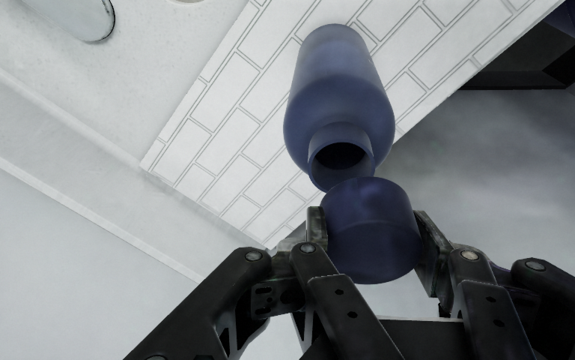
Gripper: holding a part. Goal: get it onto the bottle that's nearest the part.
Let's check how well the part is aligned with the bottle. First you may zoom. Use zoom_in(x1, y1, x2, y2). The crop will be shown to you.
zoom_in(230, 90, 450, 310)
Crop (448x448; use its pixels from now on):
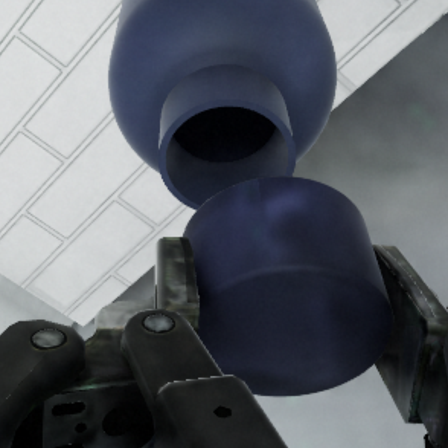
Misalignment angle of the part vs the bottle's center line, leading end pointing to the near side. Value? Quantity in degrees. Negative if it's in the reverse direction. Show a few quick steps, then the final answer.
If it were straight, the part would be seen about 39° from end-on
It's seen about 46° from end-on
Its rear end leans 46 - 39 = 7° to the far side, so its leading end points to the near side
Answer: +7
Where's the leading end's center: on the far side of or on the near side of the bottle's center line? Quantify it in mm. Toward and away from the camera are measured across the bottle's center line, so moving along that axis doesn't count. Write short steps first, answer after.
Leading end at (272, 244), bottle at (226, 160)
Gap along the axis ≈ 31.2 mm
Pushed straight on, it lands at (261, 171)
Its miss has a component of 14.8 px to the far side
Scale that way ≈ 3.16 px/mm
Offset = 14.8 / 3.16 = 4.7 mm
Answer: Far side, 4.7 mm
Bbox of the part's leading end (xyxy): [181, 173, 366, 303]
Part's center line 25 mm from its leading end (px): (286, 330)
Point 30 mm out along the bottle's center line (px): (231, 228)
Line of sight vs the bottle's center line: 32°
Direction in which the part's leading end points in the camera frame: [0.04, -0.65, 0.76]
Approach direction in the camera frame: [0.08, -0.55, 0.83]
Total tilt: 7°
